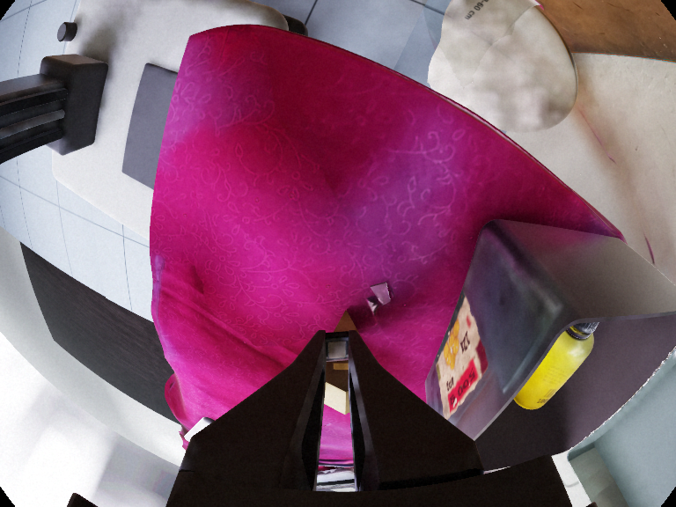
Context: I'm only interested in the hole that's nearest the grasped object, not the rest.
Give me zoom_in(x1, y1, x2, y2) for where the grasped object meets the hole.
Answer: zoom_in(300, 310, 400, 410)
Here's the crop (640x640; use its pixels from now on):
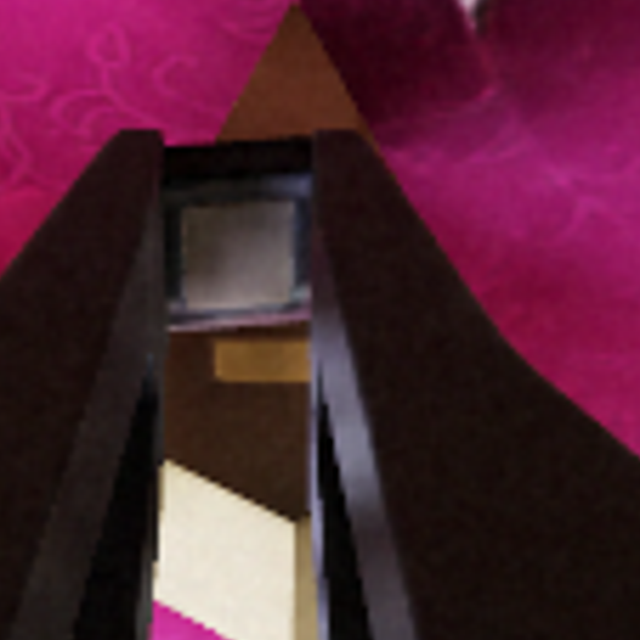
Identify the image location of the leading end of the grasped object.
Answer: [236, 312]
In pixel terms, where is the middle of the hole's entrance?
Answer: [294, 361]
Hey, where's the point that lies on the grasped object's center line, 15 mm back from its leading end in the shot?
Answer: [234, 165]
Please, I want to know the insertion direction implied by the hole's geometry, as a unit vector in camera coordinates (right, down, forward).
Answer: [0.01, 0.86, 0.52]
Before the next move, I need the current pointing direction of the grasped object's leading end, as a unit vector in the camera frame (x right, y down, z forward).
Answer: [0.01, 0.86, 0.50]
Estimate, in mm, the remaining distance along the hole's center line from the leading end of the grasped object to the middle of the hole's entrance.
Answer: 8.9 mm
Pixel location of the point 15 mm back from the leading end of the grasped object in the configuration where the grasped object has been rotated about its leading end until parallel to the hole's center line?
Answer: [233, 168]
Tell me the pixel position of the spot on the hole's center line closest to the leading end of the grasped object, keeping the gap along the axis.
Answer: [295, 287]
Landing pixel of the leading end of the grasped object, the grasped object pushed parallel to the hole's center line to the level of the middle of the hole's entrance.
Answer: [238, 385]
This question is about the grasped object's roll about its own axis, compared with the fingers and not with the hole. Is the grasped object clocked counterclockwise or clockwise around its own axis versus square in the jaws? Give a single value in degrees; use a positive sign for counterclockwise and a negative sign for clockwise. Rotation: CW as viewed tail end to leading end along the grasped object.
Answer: +7
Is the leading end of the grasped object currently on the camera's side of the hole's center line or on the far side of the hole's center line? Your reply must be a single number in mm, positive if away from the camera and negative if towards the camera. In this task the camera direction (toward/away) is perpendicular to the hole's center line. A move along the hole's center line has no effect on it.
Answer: -2.2
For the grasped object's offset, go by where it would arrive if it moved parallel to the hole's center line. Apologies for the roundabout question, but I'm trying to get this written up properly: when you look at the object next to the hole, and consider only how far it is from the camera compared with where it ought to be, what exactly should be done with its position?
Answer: Move it farther from the camera
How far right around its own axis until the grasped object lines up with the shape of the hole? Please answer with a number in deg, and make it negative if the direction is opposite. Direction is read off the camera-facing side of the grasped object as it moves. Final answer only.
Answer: -7
